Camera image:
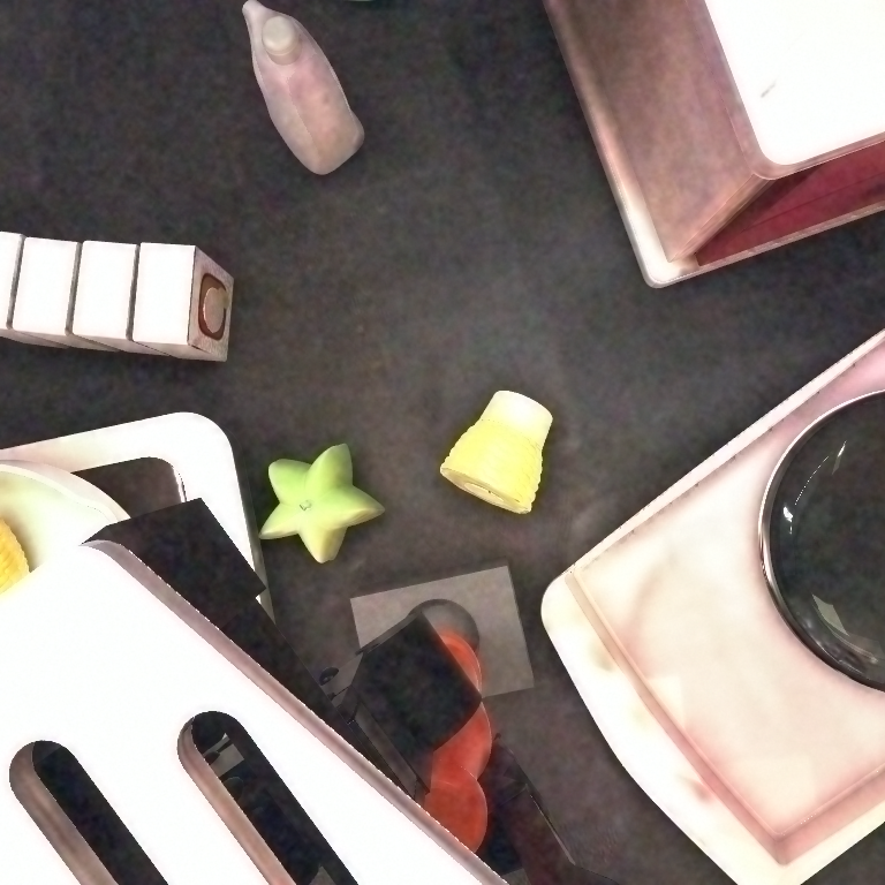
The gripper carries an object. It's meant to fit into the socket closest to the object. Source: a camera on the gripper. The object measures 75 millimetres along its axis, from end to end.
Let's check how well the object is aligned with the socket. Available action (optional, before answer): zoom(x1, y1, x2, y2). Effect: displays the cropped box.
zoom(290, 555, 620, 885)
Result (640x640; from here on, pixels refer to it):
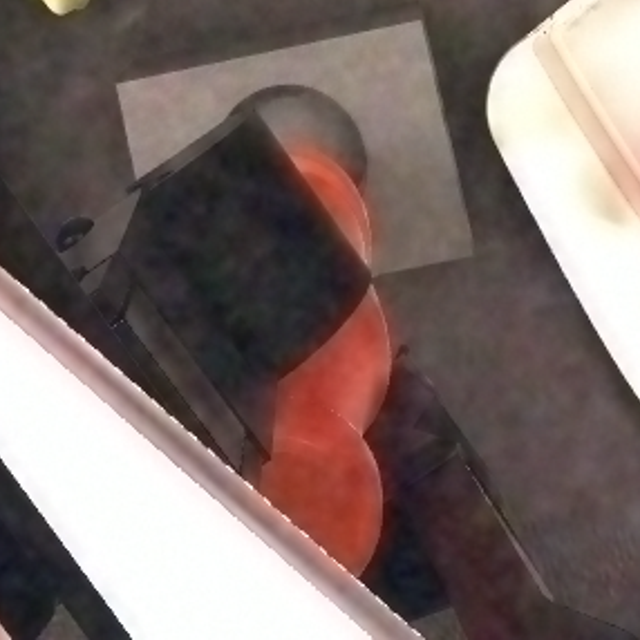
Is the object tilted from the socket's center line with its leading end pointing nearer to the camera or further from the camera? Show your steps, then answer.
Leading end at (281, 228)
50 mm back along its center line: (280, 393)
If it were straight, that would be at (255, 365)
The difference has a component of 23.0 px further from the camera
At about 8.04 px/mm, that's 23.0 / 8.04 = 2.9 mm
Its tail end leans asin(2.9 / 50) = 3° that way, so its leading end points nearer to the camera
So: nearer
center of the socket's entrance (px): (289, 165)
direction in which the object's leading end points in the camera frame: [-0.01, -0.04, 1.00]
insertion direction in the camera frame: [0.05, 0.03, 1.00]
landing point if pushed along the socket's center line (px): (292, 167)
